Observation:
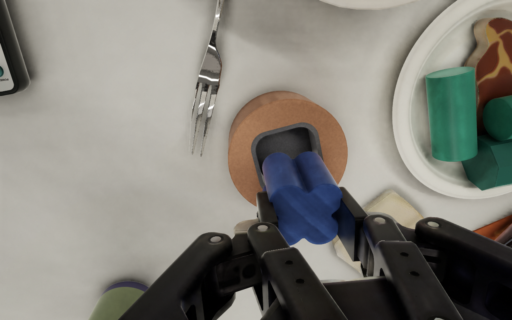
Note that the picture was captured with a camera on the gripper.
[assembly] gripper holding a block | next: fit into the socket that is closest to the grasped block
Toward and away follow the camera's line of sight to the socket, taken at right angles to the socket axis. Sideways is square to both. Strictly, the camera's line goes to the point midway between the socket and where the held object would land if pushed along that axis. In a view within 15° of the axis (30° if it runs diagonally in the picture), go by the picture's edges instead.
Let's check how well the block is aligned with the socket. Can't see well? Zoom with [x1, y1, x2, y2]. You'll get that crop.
[220, 90, 370, 240]
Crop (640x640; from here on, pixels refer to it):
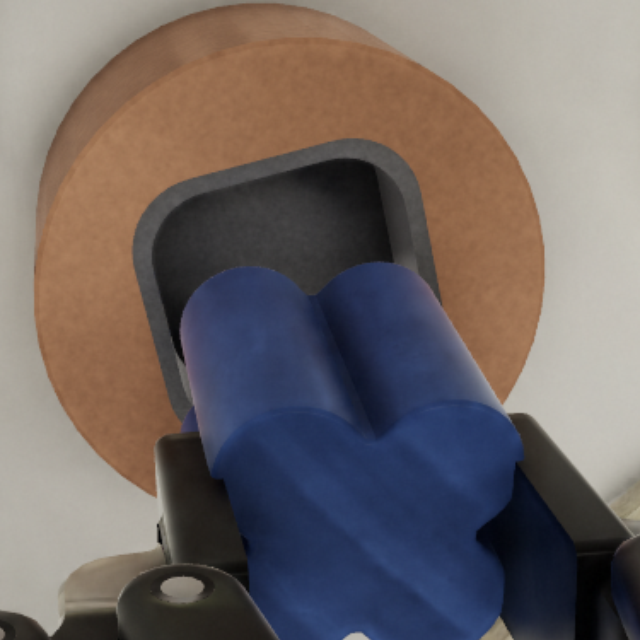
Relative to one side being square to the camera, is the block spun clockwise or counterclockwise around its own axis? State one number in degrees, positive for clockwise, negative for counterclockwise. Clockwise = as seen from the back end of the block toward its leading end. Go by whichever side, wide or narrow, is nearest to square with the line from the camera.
20
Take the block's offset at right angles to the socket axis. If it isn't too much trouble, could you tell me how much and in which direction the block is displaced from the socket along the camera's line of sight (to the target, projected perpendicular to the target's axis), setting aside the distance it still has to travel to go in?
8 mm away from the camera
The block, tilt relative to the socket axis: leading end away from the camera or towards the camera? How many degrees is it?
Towards, 6°
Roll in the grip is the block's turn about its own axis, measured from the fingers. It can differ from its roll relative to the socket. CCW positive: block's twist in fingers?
-2°
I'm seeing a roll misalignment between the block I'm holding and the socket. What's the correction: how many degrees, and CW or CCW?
14° CCW
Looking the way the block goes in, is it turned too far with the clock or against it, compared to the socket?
With it
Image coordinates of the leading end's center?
[305, 379]
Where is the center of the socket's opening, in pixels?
[292, 298]
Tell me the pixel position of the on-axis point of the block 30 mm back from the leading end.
[349, 497]
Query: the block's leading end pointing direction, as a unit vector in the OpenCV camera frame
[-0.08, -0.43, 0.90]
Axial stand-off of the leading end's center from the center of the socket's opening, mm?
11 mm
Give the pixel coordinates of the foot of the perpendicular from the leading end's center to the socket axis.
[305, 322]
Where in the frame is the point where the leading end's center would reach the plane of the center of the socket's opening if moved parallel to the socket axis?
[293, 352]
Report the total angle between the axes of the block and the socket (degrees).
6°
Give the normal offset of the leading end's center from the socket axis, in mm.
8 mm
